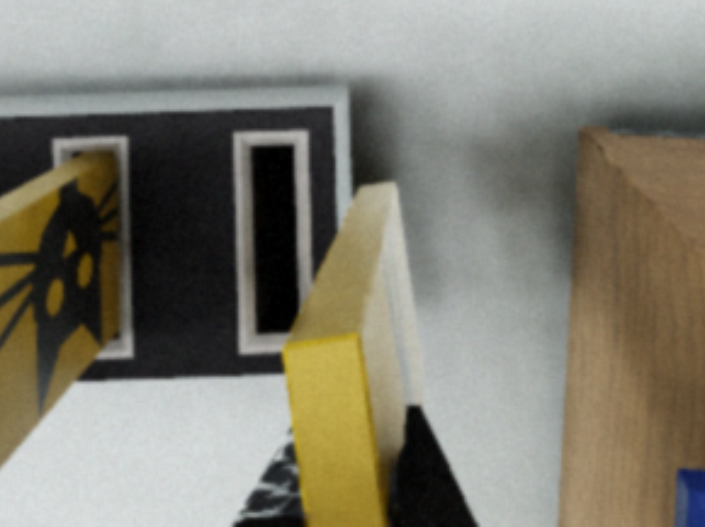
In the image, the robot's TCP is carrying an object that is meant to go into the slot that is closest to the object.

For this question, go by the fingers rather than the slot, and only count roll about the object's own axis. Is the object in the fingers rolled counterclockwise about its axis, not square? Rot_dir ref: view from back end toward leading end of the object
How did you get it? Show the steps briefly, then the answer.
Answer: Across its leading end, its midline runs from (371, 280) to (409, 274)
Square in the fingers, that would run from (371, 278) to (409, 277)
So it's rolled about 7° counterclockwise
Answer: yes
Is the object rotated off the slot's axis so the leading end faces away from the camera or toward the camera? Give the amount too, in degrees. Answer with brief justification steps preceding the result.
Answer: If it were straight, the object would be seen about 18° from end-on
It's seen about 14° from end-on
Its back end leans 18 - 14 = 4° toward the camera, so its leading end points away from the camera
Answer: 4° away
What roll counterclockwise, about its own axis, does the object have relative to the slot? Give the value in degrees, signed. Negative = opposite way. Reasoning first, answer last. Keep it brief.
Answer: Across its leading end, its midline runs from (371, 280) to (409, 274)
Matched to the slot, that would run from (371, 278) to (409, 277)
So it's rolled about 7° counterclockwise
Answer: 7
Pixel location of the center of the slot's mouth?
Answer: (273, 241)
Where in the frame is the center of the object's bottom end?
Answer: (390, 277)
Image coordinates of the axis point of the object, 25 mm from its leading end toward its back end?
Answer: (384, 317)
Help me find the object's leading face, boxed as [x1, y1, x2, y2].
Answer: [358, 180, 423, 376]
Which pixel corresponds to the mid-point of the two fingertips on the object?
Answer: (368, 455)
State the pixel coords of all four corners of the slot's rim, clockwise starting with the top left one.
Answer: (242, 142), (298, 140), (304, 341), (248, 343)
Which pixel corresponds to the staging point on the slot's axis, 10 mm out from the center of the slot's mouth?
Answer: (264, 258)
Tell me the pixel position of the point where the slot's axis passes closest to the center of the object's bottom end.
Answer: (268, 251)
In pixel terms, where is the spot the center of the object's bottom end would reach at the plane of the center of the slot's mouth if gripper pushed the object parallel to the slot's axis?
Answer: (392, 267)
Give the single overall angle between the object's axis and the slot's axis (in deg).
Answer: 5
